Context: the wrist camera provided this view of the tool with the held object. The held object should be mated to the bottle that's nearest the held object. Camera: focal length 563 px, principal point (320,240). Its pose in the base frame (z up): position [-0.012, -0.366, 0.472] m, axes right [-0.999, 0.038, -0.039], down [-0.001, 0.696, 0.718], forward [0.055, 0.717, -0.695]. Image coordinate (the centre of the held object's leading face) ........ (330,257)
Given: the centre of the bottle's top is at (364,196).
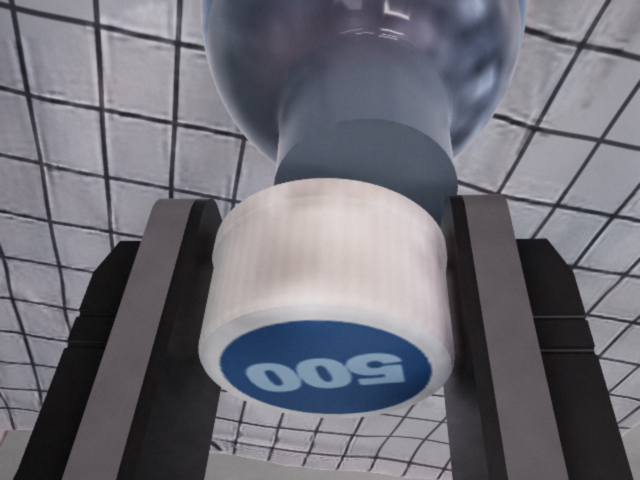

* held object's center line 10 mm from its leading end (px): (327,321)
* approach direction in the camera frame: [0.04, -0.72, 0.69]
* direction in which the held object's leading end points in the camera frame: [0.05, -0.78, 0.62]
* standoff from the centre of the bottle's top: 6.3 mm
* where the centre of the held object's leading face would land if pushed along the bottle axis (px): (331,225)
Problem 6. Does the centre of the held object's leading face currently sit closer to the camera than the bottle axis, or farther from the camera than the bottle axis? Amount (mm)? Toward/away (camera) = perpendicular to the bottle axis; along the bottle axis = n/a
5.7 mm farther
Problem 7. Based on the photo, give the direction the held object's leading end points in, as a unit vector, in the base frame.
[-0.01, -0.10, -1.00]
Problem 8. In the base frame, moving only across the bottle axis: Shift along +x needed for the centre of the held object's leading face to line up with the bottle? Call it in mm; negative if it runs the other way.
-4.7
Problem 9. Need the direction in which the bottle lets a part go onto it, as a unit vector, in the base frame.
[0.00, 0.00, -1.00]
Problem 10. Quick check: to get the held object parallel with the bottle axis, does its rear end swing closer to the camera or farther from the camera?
closer
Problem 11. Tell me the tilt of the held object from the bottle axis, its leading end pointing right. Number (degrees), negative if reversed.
+1
